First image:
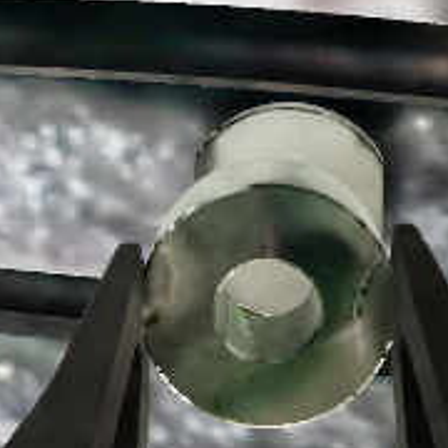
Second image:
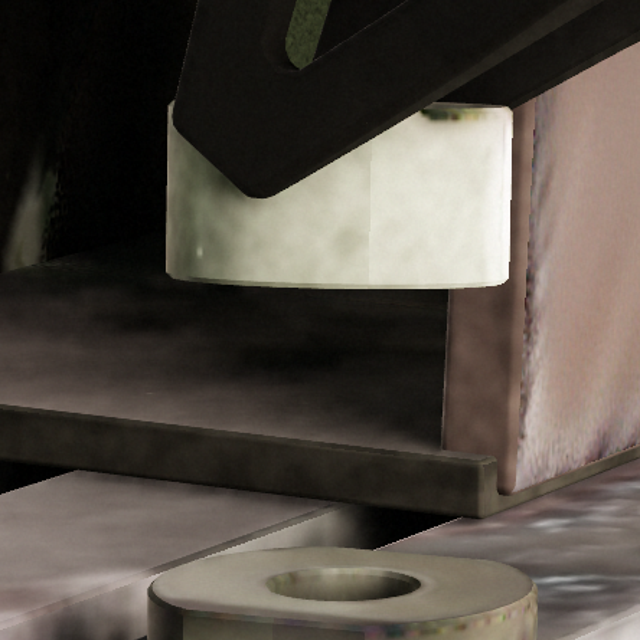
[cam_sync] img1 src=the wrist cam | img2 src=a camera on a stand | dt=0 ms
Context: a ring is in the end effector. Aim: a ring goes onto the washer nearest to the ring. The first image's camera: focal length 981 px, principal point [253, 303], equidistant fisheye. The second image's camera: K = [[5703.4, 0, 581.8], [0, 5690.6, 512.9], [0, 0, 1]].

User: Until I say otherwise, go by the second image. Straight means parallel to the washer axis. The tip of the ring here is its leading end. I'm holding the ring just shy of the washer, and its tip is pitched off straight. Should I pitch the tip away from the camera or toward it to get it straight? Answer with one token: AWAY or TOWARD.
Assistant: AWAY
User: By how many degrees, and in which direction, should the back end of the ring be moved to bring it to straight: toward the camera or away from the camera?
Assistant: 6°, toward the camera
